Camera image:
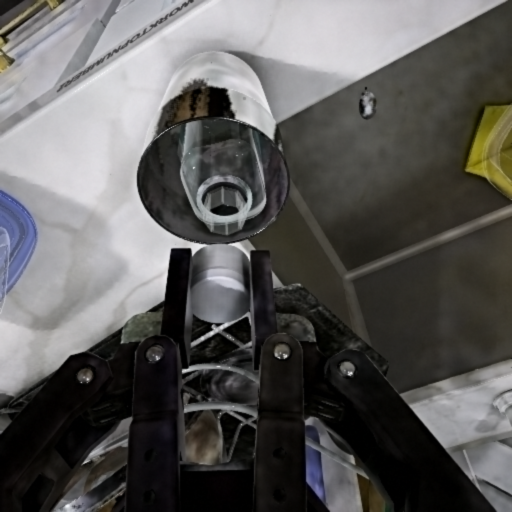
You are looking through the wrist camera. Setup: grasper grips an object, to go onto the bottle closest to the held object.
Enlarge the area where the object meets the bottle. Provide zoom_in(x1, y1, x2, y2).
zoom_in(140, 160, 300, 320)
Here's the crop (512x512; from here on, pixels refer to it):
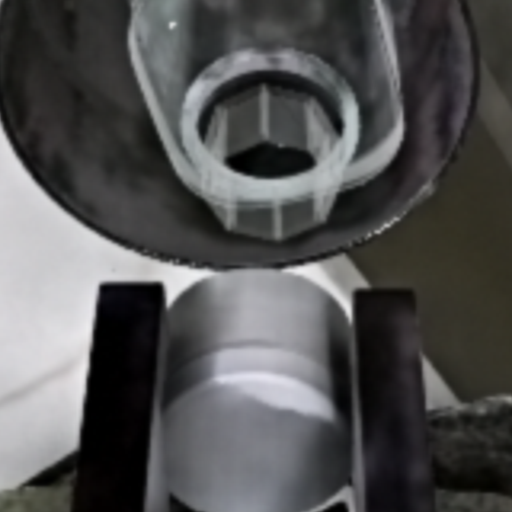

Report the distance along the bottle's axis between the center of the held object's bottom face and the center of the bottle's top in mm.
25.0 mm

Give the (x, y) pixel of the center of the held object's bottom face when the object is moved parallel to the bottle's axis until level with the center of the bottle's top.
(256, 208)

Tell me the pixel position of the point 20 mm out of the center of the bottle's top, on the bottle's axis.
(272, 291)

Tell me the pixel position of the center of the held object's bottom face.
(256, 341)

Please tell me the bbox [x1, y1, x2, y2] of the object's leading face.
[159, 265, 353, 410]

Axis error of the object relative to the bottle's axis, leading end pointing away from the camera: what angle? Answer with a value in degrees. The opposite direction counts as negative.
2

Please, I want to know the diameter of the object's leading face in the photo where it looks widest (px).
194 px

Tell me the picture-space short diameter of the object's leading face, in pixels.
144 px

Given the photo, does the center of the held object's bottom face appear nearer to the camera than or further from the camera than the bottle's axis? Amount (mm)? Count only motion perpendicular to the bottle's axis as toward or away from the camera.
Further, 3.3 mm

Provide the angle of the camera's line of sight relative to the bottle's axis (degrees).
38°

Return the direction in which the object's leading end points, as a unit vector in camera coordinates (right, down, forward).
[-0.05, -0.65, 0.76]

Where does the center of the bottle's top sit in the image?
(271, 188)
